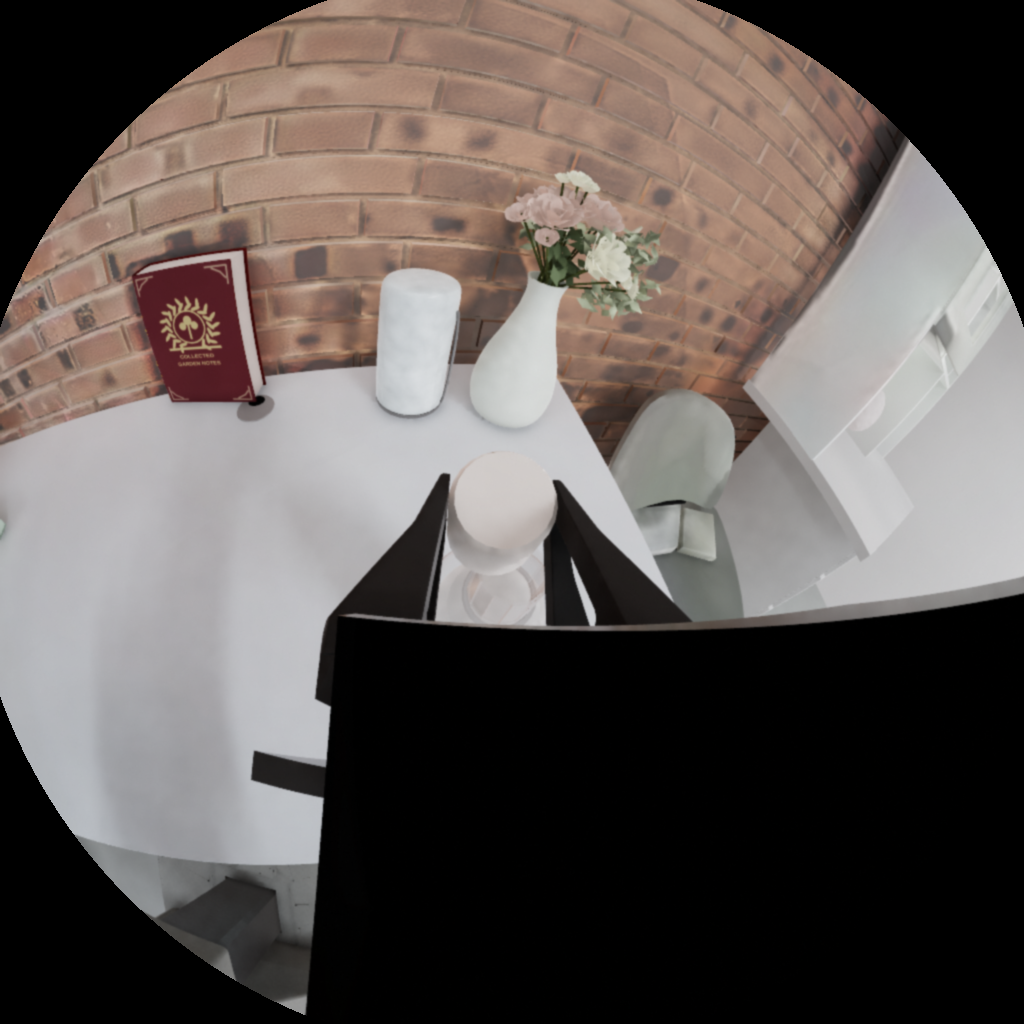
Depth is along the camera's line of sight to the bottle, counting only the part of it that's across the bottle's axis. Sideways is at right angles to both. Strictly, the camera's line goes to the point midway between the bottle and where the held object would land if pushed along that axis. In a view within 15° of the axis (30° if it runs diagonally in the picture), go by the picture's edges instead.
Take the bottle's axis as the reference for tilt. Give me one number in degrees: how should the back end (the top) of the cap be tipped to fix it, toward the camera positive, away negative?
-14°
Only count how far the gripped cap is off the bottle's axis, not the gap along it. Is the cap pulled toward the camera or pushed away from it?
pushed
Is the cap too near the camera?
No
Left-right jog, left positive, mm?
-15.3 mm
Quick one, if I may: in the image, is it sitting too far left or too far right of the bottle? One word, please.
left
